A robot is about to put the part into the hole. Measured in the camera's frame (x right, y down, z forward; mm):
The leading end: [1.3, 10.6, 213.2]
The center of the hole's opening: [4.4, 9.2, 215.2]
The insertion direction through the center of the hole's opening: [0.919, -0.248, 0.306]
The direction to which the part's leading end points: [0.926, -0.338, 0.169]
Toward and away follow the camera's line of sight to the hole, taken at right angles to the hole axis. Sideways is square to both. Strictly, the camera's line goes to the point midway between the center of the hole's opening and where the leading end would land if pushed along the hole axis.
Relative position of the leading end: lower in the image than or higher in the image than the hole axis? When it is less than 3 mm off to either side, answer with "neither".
neither
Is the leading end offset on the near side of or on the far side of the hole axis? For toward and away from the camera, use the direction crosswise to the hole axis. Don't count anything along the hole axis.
Near side
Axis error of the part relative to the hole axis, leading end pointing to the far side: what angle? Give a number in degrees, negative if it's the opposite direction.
-8.3
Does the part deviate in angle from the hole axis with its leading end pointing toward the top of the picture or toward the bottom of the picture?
Up
